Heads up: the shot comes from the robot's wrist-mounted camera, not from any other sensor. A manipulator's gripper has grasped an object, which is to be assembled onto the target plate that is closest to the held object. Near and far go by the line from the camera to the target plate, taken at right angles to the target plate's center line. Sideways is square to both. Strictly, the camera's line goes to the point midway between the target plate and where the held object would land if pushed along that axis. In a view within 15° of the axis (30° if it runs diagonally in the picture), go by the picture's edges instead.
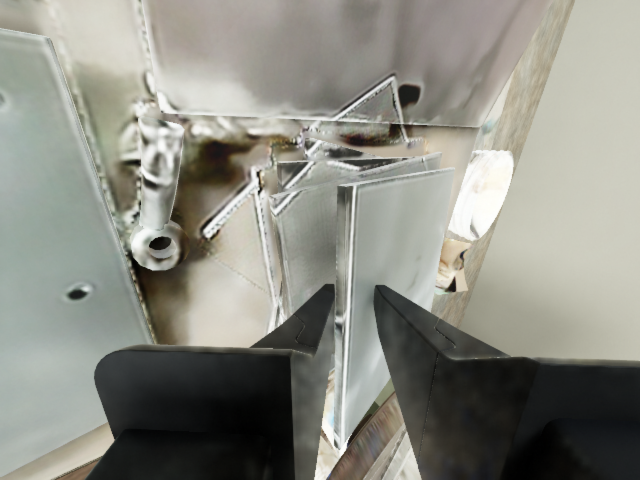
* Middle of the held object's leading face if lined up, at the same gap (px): (400, 283)
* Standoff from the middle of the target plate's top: 18.5 mm
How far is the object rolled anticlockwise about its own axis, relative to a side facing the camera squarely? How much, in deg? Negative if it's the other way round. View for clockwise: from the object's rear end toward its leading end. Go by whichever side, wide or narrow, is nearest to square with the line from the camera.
30
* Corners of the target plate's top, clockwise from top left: (271, 197), (444, 151), (420, 301), (303, 393)
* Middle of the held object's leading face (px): (400, 283)
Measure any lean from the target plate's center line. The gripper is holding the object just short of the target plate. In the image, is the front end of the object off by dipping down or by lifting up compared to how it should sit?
down
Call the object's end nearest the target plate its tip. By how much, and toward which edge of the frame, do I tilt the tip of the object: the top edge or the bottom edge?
10° toward the top edge
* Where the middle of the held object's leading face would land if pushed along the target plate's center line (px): (376, 270)
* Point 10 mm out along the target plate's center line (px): (388, 276)
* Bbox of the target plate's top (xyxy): [271, 151, 444, 393]
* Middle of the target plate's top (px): (375, 269)
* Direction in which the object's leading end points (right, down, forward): [-0.75, -0.21, 0.63]
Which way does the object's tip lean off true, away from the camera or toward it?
Toward
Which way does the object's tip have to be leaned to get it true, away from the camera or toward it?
Away
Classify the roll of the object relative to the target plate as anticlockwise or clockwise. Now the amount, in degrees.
Clockwise, 8 degrees
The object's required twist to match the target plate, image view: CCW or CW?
CCW
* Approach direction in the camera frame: [-0.61, -0.33, 0.72]
